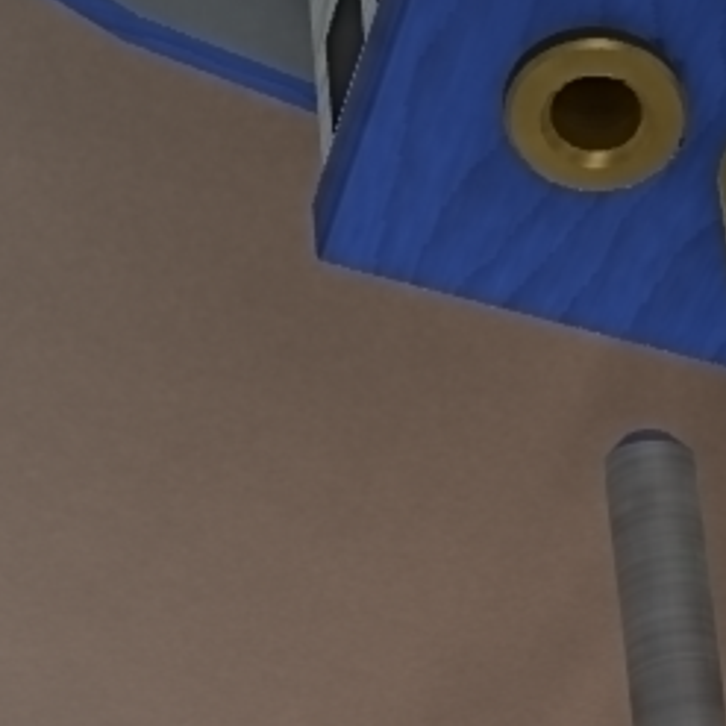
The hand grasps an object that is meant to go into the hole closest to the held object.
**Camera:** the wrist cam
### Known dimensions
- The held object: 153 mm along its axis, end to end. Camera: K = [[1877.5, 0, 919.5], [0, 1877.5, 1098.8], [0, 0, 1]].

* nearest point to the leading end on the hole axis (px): (644, 452)
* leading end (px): (647, 440)
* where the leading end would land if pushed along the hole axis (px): (599, 108)
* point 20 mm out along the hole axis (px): (622, 292)
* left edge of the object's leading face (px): (603, 443)

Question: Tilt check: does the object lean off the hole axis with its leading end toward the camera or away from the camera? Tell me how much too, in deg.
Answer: toward, 16°

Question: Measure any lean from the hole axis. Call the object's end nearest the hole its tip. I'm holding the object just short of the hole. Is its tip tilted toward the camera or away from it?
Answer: Toward the camera.

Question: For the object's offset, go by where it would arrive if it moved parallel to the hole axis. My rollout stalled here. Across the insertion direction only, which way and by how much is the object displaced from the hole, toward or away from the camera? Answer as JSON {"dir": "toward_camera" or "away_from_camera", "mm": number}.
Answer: {"dir": "toward_camera", "mm": 1.5}

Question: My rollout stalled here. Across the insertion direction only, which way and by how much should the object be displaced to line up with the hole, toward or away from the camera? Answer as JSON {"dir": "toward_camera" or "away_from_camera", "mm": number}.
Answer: {"dir": "away_from_camera", "mm": 1.5}
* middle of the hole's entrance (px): (597, 122)
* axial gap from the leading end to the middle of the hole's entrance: 37.5 mm

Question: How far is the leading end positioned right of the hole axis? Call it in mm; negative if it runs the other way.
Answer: 0.3
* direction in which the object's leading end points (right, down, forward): [-0.12, -0.99, 0.06]
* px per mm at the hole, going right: 10.8
